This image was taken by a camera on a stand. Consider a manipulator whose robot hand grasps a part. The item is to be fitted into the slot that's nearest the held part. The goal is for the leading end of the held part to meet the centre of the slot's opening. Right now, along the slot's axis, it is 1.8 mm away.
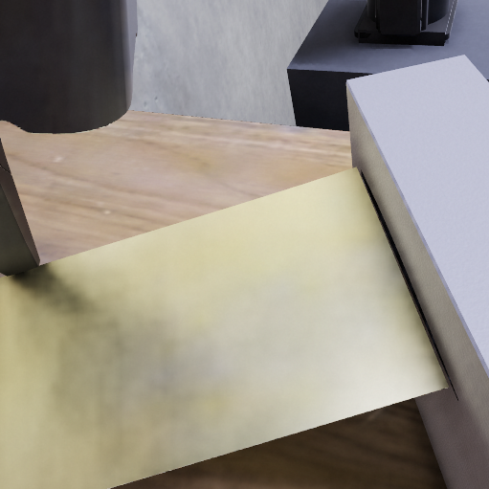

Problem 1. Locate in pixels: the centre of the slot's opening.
(400, 260)
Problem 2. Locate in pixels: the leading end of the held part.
(394, 255)
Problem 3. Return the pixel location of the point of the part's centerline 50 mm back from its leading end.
(226, 305)
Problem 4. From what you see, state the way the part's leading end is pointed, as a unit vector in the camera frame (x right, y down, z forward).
[0.96, -0.29, -0.02]
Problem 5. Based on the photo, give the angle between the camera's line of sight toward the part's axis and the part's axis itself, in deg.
83.2°
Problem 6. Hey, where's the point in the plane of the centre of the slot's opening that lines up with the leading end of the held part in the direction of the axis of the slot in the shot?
(400, 253)
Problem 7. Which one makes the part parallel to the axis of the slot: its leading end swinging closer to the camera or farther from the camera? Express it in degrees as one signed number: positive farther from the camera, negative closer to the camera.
4.5
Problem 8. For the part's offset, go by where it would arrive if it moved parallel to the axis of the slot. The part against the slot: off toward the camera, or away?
toward the camera
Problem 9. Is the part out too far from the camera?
No
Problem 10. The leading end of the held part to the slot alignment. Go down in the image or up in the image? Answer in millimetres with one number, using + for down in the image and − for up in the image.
2.0
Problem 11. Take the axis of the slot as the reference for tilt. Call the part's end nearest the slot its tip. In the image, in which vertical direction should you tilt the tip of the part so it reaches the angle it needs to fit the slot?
Down
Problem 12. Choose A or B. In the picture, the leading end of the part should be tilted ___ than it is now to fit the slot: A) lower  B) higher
A
